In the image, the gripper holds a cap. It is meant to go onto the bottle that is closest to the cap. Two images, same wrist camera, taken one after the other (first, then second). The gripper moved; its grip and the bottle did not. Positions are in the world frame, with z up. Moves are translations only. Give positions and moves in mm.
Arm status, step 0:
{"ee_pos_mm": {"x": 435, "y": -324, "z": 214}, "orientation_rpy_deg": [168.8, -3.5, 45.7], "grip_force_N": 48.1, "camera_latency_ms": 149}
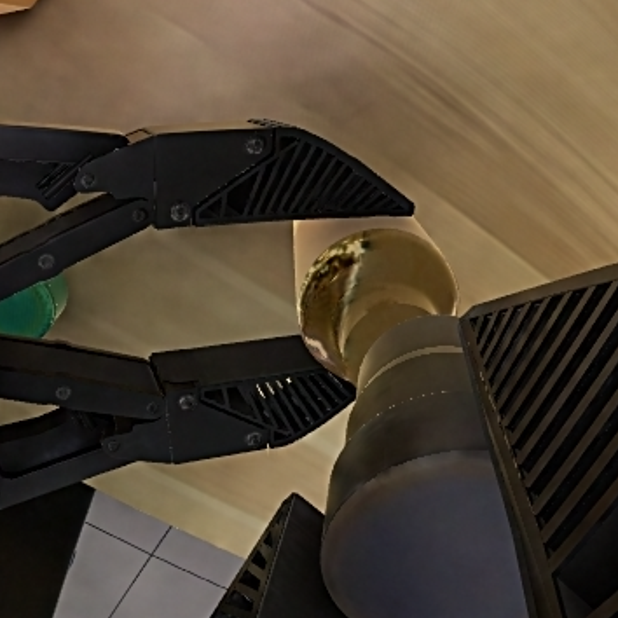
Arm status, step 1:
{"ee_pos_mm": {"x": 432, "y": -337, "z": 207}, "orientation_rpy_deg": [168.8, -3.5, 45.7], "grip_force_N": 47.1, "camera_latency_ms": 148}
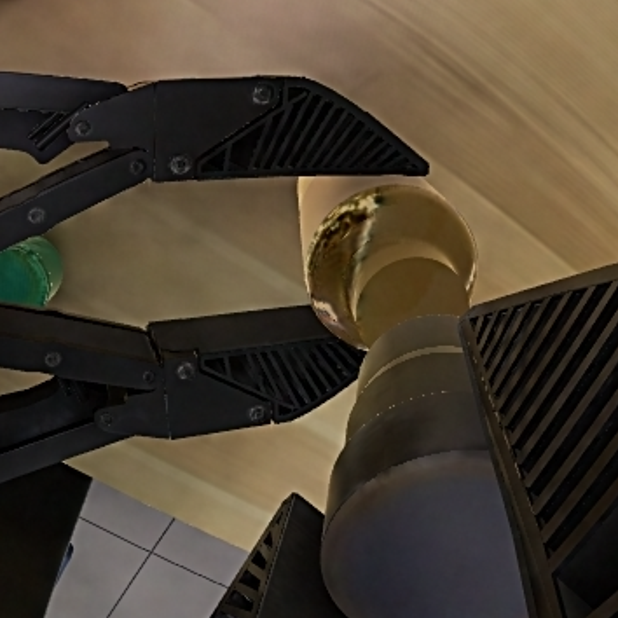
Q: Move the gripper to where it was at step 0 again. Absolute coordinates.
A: {"x": 435, "y": -324, "z": 214}
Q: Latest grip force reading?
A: 47.1 N
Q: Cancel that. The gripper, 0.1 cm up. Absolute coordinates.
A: {"x": 432, "y": -337, "z": 208}
